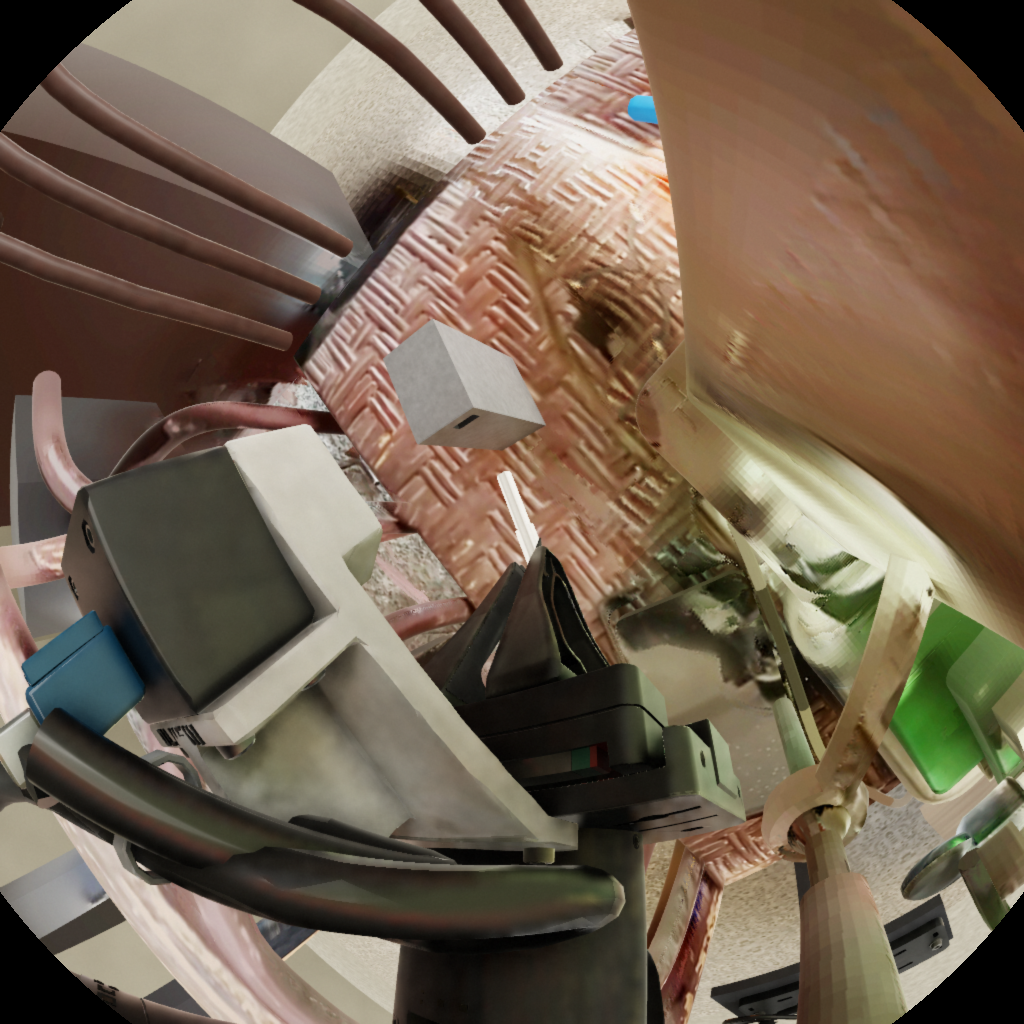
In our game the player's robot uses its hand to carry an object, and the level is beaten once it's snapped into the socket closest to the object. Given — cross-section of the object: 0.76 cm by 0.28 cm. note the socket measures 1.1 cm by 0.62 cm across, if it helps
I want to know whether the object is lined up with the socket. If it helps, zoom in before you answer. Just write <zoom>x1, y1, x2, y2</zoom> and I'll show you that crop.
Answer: <zoom>330, 370, 540, 580</zoom>
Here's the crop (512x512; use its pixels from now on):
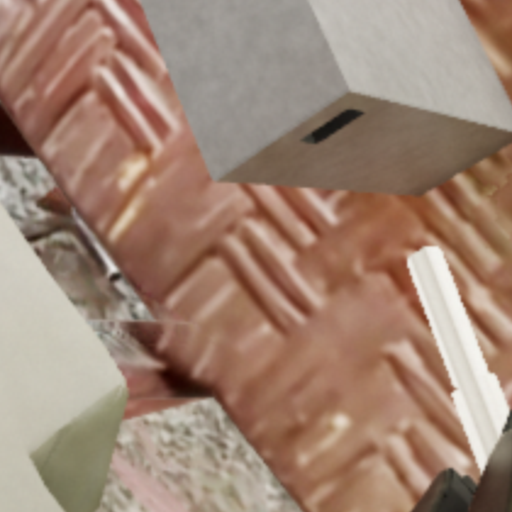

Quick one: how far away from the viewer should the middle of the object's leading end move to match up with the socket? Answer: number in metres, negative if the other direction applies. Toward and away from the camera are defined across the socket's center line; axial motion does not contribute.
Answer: -0.0041

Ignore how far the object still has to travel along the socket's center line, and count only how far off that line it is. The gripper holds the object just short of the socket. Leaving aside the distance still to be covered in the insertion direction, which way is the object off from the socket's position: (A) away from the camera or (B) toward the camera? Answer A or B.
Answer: A

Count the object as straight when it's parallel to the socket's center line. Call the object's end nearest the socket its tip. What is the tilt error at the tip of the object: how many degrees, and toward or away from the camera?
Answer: 8° away from the camera

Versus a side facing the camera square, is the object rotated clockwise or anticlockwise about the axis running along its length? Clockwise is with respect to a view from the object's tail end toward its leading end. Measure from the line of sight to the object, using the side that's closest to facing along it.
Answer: Anticlockwise

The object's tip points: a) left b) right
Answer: b

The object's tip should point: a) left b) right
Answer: a

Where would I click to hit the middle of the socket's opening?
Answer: (332, 126)

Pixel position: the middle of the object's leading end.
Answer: (422, 251)

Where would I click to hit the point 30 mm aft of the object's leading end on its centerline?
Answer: (486, 417)

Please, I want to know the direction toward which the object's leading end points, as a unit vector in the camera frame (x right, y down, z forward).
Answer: [-0.35, -0.91, 0.23]

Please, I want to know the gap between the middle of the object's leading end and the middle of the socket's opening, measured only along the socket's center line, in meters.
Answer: 0.0253 m

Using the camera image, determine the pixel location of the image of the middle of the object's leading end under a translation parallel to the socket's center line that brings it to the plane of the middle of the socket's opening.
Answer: (362, 121)

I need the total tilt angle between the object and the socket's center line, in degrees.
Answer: 8°
